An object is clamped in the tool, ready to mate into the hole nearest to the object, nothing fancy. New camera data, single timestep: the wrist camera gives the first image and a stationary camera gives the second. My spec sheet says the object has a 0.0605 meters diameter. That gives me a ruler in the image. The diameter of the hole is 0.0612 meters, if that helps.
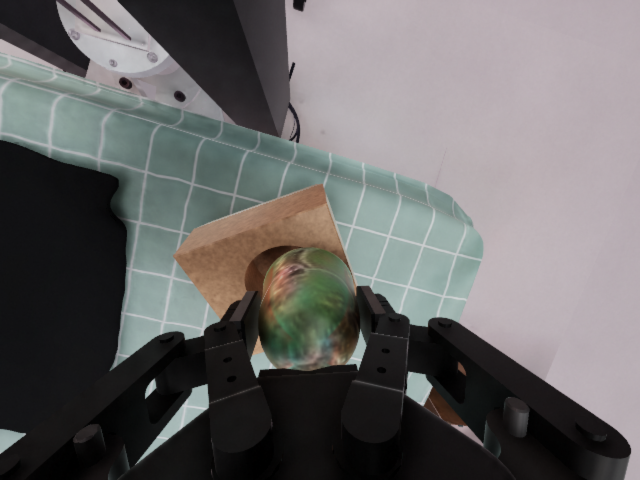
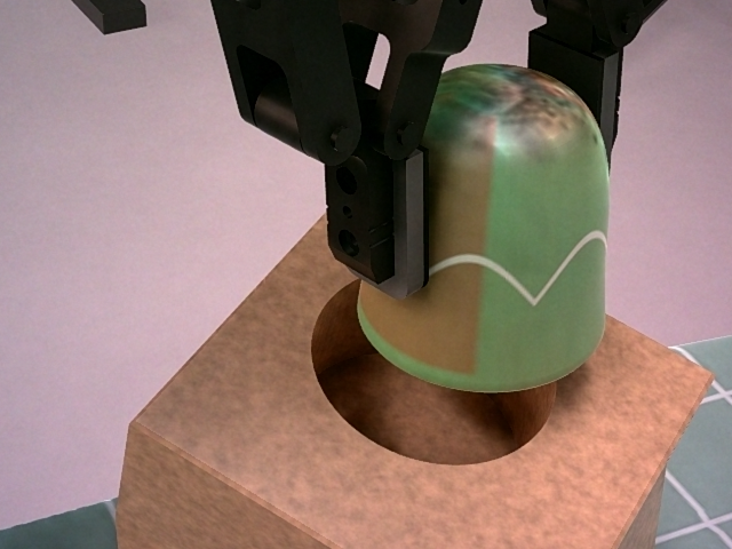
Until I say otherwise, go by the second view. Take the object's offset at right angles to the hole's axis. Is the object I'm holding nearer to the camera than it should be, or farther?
It's farther than it should be.
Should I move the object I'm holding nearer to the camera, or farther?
I should move it nearer.
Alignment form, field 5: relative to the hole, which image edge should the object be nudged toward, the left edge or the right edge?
Left edge
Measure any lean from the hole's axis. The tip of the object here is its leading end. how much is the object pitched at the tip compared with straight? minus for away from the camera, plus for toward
+7°
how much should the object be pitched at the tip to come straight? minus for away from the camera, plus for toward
-7°
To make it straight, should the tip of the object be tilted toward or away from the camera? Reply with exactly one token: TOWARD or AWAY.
AWAY
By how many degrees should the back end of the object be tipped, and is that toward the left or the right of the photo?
13°, toward the right.
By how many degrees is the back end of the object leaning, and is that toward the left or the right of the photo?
13°, toward the left.
